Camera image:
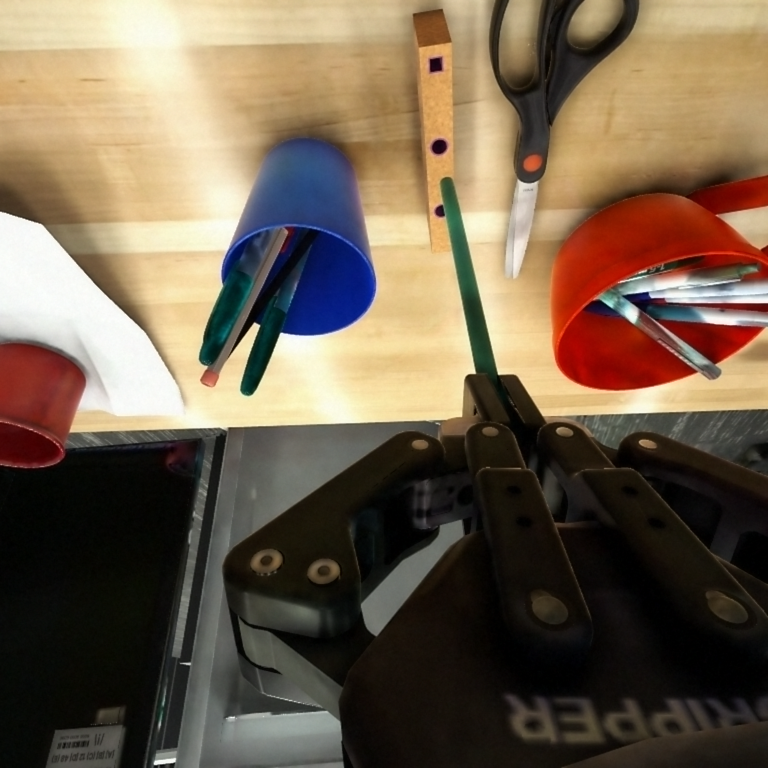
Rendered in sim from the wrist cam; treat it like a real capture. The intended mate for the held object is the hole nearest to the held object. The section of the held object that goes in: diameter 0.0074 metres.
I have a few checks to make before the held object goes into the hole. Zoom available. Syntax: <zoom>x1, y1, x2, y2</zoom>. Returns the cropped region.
<zoom>390, 110, 490, 210</zoom>
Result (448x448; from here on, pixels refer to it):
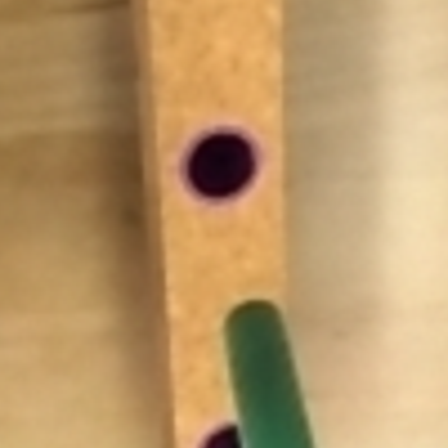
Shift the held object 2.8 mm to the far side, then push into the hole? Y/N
No. That move goes the wrong way. Tilt the held object's back end 4 degrees to the far side, pivoting on its leading end. Shift the held object 2.8 mm to the near side. Then guide it straight in.
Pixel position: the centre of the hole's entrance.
[220, 165]
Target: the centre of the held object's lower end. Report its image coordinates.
[252, 322]
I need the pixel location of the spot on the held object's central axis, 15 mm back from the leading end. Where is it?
[267, 395]
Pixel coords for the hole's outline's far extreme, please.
[226, 197]
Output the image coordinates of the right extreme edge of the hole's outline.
[254, 156]
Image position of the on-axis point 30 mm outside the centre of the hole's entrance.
[248, 313]
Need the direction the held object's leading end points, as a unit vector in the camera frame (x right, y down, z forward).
[-0.03, -0.78, 0.63]
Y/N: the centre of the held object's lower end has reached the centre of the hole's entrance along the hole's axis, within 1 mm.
no
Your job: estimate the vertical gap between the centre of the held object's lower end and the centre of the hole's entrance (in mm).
27.6 mm
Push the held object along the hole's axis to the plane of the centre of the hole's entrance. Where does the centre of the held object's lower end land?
[226, 187]
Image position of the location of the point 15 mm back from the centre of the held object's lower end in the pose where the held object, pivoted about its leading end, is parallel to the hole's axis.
[267, 403]
